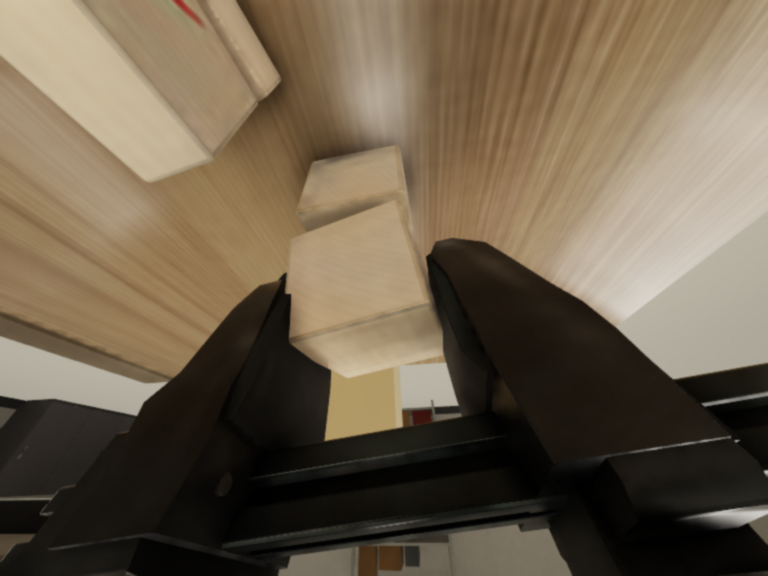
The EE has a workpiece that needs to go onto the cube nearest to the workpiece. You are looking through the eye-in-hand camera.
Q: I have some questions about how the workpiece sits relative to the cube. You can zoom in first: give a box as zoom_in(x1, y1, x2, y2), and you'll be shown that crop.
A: zoom_in(220, 130, 470, 380)
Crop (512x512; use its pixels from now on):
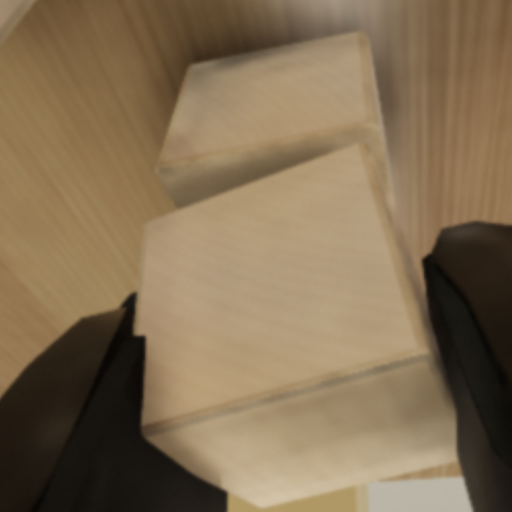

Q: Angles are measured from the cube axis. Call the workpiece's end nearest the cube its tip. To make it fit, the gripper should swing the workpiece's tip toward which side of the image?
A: Right

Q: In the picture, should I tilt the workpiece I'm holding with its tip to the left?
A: No

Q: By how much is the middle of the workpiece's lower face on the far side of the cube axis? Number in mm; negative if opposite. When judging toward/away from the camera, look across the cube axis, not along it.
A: -0.1

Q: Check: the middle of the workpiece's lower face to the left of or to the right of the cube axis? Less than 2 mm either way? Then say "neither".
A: neither

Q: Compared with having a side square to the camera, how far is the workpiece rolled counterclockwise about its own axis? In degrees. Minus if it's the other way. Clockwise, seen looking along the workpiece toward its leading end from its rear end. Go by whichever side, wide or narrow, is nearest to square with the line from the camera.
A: 19

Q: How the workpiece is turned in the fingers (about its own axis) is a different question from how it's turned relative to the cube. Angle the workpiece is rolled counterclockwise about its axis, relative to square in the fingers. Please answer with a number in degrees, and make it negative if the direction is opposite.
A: 9

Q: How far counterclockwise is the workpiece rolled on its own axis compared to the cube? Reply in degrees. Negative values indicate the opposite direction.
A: 8

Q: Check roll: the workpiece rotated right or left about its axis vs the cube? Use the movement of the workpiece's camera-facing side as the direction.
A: Left
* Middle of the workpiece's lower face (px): (298, 256)
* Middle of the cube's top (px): (293, 231)
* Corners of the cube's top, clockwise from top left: (149, 170), (382, 122), (406, 279), (231, 307)
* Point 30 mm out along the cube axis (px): (284, 407)
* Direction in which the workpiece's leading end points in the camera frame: [-0.13, -0.80, 0.58]
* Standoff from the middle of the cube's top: 5.4 mm
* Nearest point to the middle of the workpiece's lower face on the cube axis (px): (291, 256)
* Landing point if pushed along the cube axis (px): (299, 231)
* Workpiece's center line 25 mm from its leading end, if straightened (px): (292, 410)
